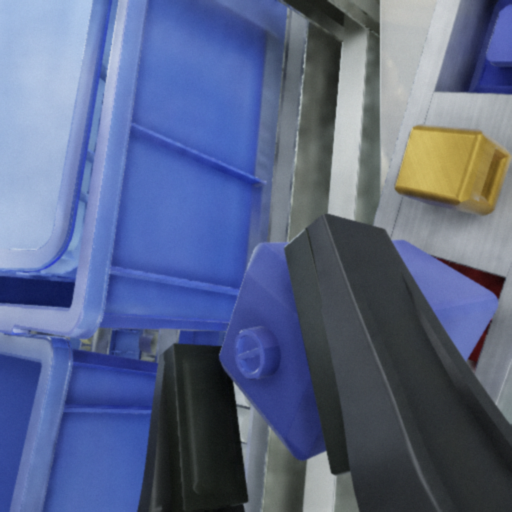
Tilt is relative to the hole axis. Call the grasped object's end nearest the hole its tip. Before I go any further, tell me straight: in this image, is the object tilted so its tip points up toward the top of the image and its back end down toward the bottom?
Yes
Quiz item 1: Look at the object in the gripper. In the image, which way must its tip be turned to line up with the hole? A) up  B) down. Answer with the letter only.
B
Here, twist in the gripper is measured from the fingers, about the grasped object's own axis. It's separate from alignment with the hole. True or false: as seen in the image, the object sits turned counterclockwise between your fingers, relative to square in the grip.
True
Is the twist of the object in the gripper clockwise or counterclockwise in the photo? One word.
counterclockwise
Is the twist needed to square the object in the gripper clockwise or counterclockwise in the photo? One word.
clockwise
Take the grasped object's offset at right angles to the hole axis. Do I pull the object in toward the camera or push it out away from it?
Push it out away from the camera, 2.8 mm.
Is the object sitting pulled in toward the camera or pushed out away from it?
Pulled in toward the camera, 2.8 mm.
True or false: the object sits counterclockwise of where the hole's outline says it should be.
False.
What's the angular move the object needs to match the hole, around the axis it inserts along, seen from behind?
13 degrees counterclockwise
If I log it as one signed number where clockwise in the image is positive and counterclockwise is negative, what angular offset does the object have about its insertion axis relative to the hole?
13°
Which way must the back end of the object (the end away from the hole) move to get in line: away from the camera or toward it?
Toward it
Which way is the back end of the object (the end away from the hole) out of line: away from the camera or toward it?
Away from the camera
